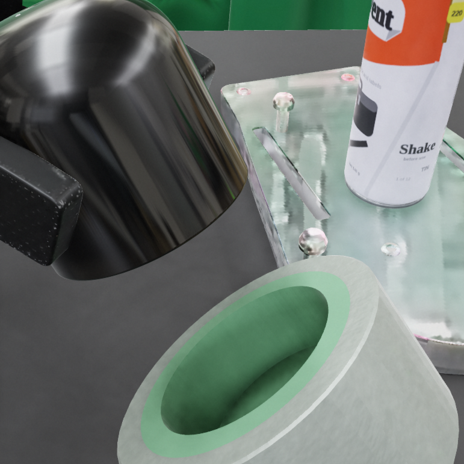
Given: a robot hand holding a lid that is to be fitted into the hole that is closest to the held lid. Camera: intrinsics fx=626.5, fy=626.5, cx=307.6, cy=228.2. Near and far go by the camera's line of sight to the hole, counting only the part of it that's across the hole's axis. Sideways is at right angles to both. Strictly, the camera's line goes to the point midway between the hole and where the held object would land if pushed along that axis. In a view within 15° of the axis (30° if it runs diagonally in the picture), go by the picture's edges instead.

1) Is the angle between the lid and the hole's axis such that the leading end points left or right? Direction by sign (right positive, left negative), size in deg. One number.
-6
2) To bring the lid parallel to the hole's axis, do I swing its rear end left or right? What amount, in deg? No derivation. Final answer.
6 degrees left
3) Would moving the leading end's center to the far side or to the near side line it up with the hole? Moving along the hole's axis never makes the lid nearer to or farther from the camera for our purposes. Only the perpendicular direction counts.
Far side
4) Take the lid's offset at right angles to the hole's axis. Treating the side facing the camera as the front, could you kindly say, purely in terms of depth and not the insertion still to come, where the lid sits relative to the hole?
In front of it
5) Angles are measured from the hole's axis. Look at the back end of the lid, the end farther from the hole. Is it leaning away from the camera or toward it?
Toward it
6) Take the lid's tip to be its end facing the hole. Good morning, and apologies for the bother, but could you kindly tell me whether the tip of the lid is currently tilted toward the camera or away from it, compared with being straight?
Away
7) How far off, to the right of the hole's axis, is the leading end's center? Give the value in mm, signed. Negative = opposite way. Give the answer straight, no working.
4.2
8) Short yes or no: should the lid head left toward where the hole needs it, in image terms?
Yes
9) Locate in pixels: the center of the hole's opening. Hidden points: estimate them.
(243, 353)
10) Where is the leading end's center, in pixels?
(151, 211)
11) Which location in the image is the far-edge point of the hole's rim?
(219, 322)
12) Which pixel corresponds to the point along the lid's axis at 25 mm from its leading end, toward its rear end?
(99, 124)
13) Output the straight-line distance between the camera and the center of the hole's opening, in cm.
18.5 cm
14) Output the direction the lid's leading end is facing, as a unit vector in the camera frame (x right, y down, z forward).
[0.36, 0.79, 0.49]
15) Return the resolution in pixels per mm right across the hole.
3.5
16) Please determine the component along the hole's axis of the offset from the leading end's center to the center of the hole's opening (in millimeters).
50.1
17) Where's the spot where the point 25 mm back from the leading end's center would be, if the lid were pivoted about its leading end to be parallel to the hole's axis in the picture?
(86, 129)
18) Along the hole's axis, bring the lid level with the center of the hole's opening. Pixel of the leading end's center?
(260, 351)
